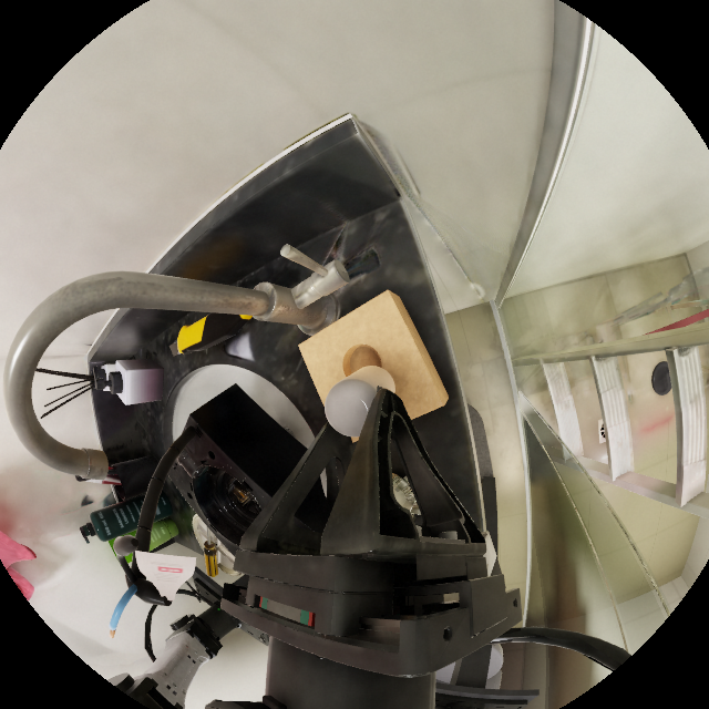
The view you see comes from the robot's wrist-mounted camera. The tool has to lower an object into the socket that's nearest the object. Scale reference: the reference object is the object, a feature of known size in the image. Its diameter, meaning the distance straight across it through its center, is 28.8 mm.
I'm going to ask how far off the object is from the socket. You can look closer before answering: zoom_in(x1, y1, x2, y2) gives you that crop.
zoom_in(280, 300, 460, 480)
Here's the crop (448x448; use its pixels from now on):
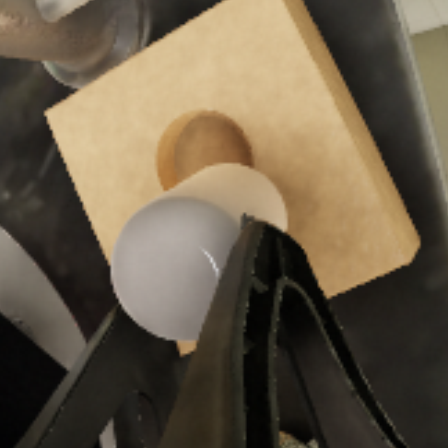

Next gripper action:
Swing the object's rear end 6° toward the top of the picture and 9° further from the camera, pivoting on its leading end. Shift the object 16 mm toward the top of the picture and 11 mm further from the camera. Then guide it straight in.
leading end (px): (231, 218)
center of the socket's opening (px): (203, 162)
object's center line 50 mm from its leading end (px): (179, 273)
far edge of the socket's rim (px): (157, 174)
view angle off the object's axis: 16°
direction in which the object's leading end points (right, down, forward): [0.26, -0.09, 0.96]
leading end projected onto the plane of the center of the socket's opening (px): (252, 210)
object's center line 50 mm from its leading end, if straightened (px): (136, 252)
